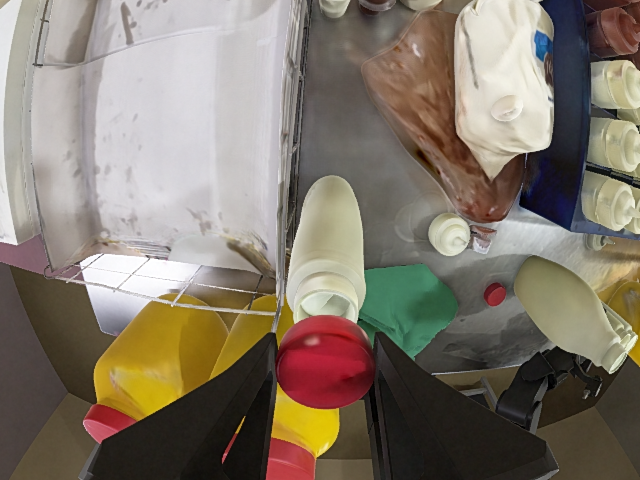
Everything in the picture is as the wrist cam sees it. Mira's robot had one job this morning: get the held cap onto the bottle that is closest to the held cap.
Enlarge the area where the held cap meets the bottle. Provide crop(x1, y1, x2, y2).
crop(260, 240, 420, 400)
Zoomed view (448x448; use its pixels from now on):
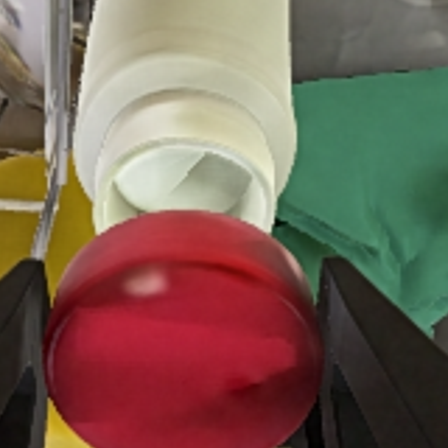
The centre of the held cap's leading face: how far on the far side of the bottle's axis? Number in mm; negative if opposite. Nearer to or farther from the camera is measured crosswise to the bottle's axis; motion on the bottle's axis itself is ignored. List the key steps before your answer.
Leading end at [183, 324], bottle at [184, 216]
Gap along the axis ≈ 29.9 mm
Pushed straight on, it lands at [184, 206]
Its miss has a component of 9.9 px closer to the camera
Scale that way ≈ 4.51 px/mm
Offset = 9.9 / 4.51 = 2.2 mm
Answer: -2.2
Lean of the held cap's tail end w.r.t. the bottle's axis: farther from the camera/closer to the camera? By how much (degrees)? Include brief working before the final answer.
If it were straight, the held cap would be seen about 44° from end-on
It's seen about 34° from end-on
Its tail end leans 44 - 34 = 10° closer to the camera, so its leading end points farther from the camera
Answer: 10° closer
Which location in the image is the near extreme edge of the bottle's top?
[184, 137]
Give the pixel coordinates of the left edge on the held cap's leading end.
[53, 320]
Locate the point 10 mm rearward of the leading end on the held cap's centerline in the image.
[183, 364]
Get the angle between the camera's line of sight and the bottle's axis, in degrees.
36
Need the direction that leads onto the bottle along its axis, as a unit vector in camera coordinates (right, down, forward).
[0.02, -0.36, 0.93]
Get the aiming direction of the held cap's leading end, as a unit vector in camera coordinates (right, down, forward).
[0.03, -0.18, 0.98]
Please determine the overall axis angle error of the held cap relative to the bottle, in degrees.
10
